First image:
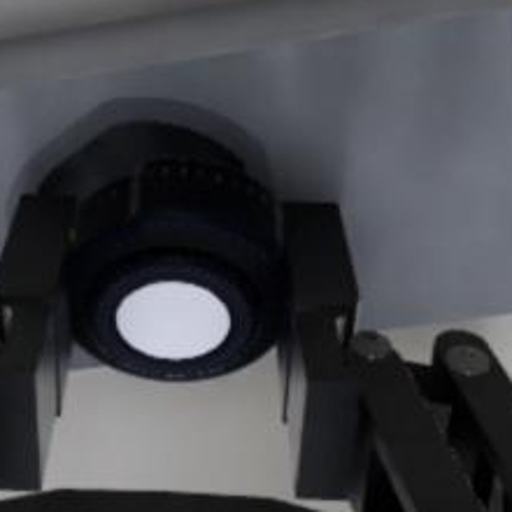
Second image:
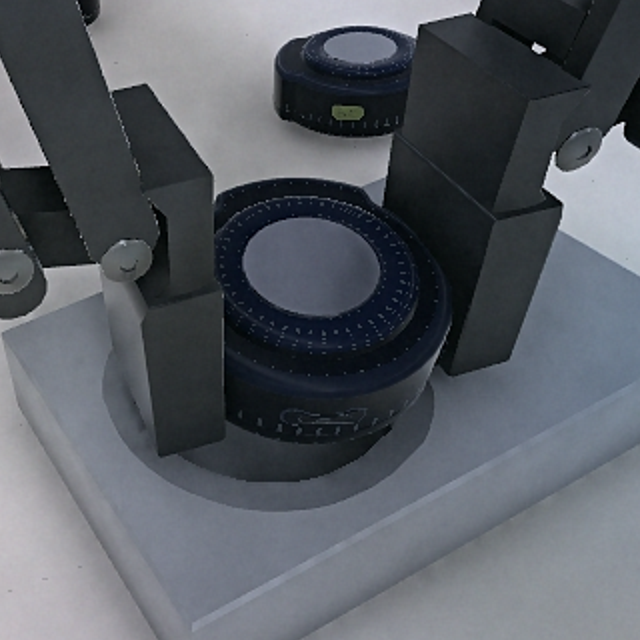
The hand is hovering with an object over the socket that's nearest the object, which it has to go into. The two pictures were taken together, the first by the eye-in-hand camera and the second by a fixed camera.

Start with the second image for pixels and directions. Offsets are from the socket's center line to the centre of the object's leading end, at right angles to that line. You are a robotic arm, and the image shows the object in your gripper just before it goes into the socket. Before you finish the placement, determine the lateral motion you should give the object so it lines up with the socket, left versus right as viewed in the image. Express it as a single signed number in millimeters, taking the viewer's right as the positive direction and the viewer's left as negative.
-3.6 mm

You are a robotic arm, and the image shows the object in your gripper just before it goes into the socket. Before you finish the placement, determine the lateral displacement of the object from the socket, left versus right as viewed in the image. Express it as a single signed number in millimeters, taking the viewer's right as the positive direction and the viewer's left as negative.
+3.6 mm

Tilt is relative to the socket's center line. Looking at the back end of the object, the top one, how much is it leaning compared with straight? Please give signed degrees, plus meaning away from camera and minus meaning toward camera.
-8°

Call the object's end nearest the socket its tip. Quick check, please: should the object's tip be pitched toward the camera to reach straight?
Yes

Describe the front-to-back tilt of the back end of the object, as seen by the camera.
Leaning toward the camera

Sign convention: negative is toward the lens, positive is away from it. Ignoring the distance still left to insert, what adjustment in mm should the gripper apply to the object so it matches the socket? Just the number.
-2.3

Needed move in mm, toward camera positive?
2.3 mm

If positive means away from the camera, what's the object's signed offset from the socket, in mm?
+2.3 mm

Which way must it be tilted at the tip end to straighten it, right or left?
right

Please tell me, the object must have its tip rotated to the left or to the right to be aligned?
To the right.
